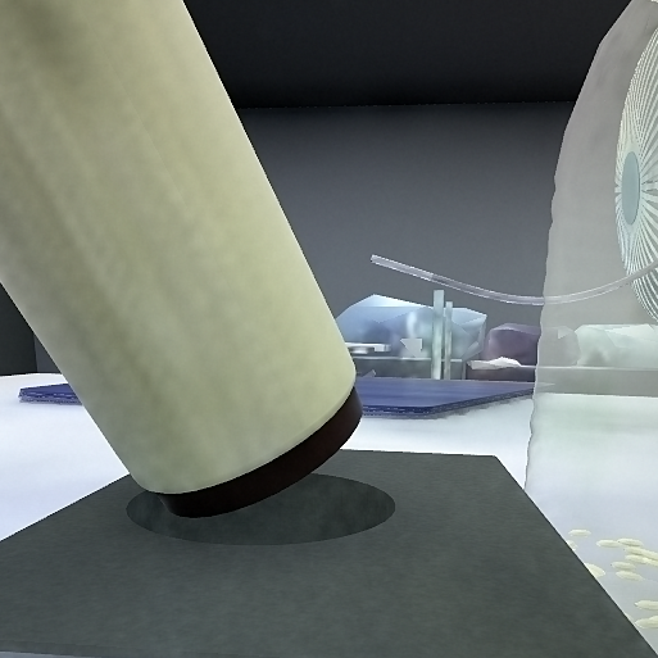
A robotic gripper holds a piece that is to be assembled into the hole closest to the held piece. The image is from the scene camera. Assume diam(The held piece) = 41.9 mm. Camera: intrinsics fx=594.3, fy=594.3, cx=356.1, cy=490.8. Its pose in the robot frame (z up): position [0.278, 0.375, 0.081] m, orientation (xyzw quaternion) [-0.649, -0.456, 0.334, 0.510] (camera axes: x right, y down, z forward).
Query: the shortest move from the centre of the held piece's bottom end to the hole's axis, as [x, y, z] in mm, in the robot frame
[0.2, 0.5, 0.0]

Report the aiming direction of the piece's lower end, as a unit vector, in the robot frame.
[-0.11, 0.48, -0.87]

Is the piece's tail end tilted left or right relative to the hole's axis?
left

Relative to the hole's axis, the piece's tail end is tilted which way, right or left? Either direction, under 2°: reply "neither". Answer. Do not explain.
left

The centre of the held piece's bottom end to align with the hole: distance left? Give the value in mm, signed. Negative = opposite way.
-1

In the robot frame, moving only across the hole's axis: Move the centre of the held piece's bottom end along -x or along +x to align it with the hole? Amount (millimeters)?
0 mm

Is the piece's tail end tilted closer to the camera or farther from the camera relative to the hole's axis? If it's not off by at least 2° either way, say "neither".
closer

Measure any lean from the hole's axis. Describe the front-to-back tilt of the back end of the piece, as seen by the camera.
Leaning toward the camera

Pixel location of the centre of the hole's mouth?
(265, 500)

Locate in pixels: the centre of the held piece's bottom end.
(261, 447)

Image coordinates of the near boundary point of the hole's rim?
(266, 545)

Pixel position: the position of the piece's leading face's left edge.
(164, 490)

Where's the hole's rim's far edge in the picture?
(264, 470)

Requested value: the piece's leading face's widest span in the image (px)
221

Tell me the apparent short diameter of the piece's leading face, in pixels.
83

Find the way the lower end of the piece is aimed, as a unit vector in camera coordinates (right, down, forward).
[0.38, 0.78, 0.49]

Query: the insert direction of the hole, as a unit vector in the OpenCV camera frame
[-0.03, 0.97, 0.26]

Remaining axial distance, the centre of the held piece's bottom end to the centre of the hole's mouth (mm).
10 mm

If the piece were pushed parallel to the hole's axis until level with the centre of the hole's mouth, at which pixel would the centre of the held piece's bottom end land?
(262, 500)
